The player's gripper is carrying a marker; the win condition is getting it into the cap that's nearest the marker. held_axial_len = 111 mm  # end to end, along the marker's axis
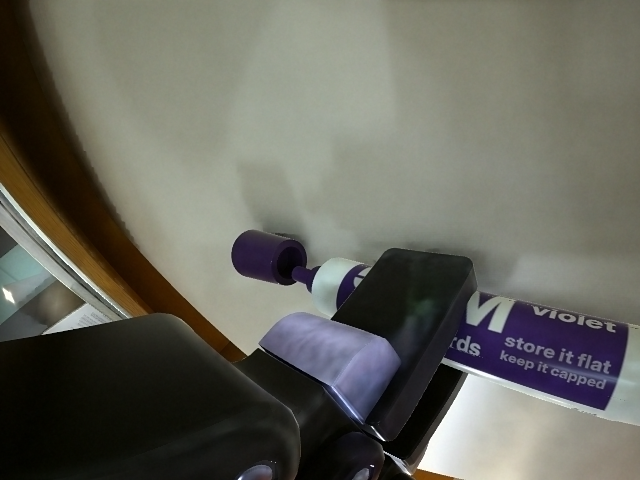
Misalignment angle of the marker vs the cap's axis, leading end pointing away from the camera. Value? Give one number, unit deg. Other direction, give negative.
3.2
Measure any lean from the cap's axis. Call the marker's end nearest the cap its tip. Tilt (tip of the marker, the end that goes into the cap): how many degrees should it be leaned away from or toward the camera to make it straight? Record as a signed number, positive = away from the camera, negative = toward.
-3.2°
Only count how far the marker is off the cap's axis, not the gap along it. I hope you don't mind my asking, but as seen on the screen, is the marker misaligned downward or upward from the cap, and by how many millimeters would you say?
Downward, 2.6 mm
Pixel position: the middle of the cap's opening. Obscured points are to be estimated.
(290, 262)
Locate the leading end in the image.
(294, 272)
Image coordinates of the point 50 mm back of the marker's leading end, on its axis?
(426, 316)
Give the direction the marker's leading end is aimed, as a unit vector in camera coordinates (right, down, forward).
[-0.65, -0.13, 0.75]
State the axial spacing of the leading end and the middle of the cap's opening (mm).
2.5 mm
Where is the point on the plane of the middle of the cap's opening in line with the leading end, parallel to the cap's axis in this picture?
(289, 270)
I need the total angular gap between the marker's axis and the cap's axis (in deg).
4.2°
